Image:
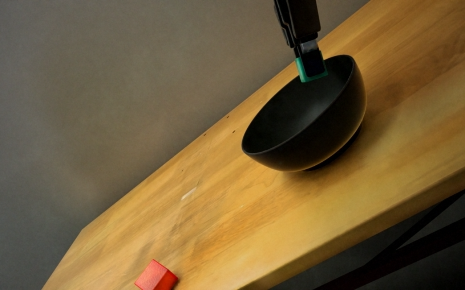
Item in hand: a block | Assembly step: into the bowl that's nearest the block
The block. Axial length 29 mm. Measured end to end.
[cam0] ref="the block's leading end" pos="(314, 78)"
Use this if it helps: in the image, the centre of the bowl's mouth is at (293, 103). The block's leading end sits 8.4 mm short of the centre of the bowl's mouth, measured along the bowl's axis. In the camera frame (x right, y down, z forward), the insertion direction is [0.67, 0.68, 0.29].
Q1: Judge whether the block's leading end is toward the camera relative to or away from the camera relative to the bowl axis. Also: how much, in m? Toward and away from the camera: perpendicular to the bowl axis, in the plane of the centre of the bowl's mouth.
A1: Hard to tell from this view: somewhere between 0.019 m toward and 0.003 m toward. A closer look or another angle would help.

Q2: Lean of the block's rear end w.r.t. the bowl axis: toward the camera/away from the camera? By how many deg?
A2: away, 13.8°

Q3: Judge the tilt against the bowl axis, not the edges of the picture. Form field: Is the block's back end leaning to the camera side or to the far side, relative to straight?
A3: The back end leans 13.8° to the far side.

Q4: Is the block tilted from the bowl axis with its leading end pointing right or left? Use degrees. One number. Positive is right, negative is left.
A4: -22.8

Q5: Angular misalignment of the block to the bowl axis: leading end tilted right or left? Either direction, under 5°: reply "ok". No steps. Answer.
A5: left

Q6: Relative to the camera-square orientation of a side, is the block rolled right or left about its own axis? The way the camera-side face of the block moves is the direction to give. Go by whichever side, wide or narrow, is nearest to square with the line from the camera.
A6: right

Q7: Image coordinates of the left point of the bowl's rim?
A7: (242, 146)

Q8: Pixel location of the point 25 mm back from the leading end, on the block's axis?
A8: (308, 58)

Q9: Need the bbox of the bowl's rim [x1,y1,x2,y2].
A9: [242, 55, 352, 152]

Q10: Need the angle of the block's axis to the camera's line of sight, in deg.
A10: 87.2°

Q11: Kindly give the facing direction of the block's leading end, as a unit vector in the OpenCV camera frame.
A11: [0.32, 0.94, 0.14]

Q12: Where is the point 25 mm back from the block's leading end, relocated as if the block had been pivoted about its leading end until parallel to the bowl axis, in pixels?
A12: (301, 63)
